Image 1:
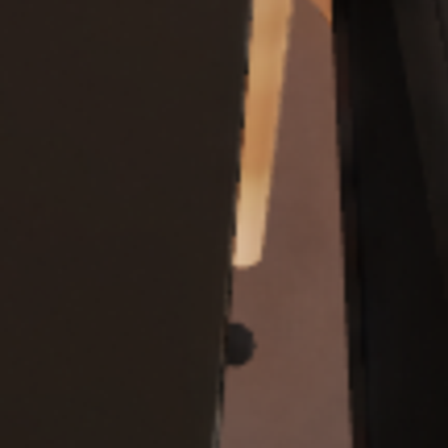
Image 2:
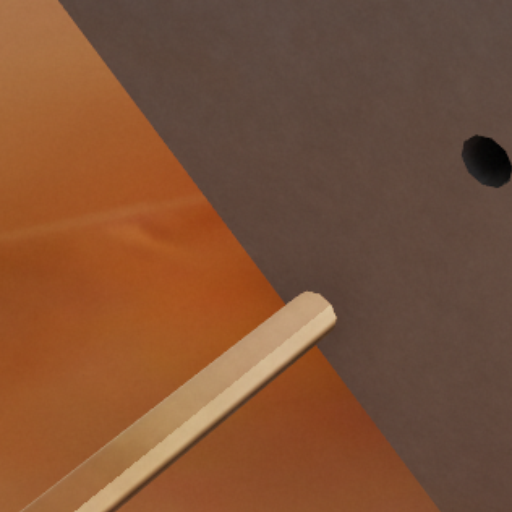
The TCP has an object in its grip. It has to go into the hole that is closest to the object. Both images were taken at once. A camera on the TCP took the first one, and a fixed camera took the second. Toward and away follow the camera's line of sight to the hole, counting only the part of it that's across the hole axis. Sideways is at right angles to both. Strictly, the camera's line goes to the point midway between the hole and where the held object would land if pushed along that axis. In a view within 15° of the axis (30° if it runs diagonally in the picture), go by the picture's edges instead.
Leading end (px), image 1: (244, 248)
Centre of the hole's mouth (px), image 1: (232, 344)
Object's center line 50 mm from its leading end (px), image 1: (262, 36)
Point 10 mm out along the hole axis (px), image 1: (236, 308)
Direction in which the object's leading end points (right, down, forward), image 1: [0.01, 0.56, 0.83]
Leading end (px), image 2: (315, 313)
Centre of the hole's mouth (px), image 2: (486, 161)
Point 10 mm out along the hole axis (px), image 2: (421, 217)
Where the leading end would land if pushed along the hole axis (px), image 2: (486, 164)
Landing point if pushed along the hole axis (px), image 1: (233, 341)

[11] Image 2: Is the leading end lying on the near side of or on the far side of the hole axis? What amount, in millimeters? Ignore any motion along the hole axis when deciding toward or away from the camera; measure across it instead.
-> Far side, 0.3 mm

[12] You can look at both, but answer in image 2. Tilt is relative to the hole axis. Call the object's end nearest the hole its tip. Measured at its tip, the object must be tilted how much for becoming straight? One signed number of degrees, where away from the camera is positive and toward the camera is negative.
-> -3°

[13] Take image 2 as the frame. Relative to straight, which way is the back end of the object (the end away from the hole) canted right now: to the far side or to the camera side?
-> Camera side

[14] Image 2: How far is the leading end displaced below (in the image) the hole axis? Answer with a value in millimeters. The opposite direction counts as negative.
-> 0.2

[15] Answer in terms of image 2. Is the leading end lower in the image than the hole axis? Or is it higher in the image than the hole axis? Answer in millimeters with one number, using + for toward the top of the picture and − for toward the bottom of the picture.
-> -0.2

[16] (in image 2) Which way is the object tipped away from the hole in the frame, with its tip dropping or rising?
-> dropping

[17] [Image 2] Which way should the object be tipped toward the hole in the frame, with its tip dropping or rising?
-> rising

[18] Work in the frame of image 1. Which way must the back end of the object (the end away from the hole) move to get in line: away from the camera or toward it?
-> Away from the camera

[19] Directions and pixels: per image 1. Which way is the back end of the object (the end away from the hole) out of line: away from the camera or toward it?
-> Toward it
